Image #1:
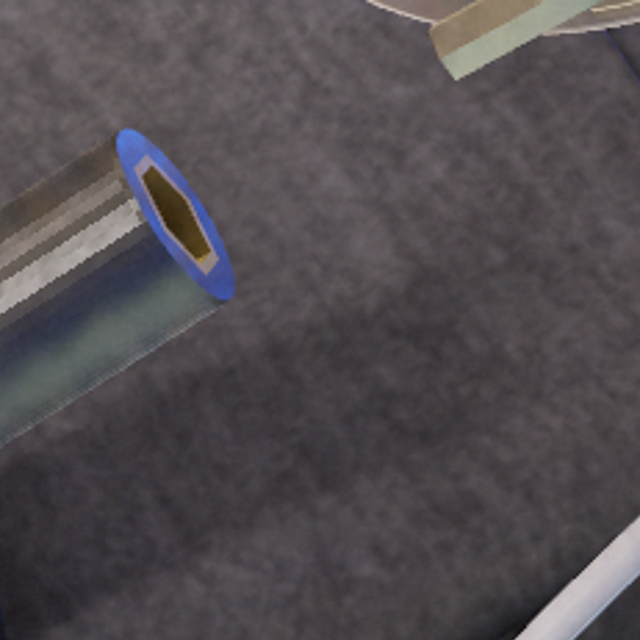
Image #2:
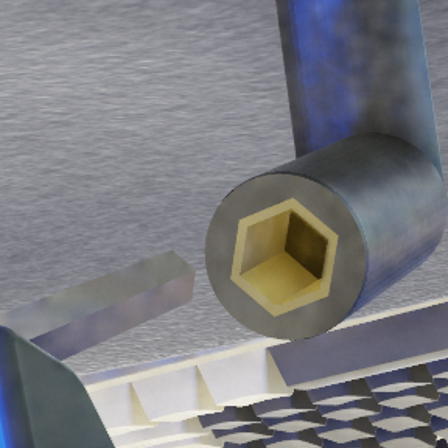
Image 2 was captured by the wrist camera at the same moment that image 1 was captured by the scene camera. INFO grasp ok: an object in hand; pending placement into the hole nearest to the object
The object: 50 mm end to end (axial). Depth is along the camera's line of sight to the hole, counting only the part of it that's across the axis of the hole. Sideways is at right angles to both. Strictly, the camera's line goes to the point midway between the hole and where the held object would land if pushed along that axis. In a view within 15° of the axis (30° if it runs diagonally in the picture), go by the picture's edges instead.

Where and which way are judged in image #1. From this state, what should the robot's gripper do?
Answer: Tilt the object's rear end 4° toward the top of the picture, pivoting on its leading end. Move the object 3.1 mm nearer to the camera. Then slide it straight in.
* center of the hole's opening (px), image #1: (176, 214)
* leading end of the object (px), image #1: (443, 53)
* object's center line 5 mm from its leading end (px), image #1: (494, 25)
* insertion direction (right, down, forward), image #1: [-0.82, 0.51, 0.27]
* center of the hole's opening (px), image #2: (283, 257)
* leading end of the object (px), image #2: (168, 280)
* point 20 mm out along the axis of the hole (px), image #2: (213, 297)
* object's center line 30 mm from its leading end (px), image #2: (33, 336)
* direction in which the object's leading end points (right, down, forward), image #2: [0.36, -0.17, 0.92]
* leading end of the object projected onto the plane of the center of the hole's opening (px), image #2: (266, 230)
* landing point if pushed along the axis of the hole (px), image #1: (189, 216)

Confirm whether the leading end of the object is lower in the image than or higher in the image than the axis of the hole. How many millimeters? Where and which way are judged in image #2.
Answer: higher, 3.2 mm

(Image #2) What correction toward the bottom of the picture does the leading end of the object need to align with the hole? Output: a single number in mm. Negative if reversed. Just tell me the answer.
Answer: 3.2
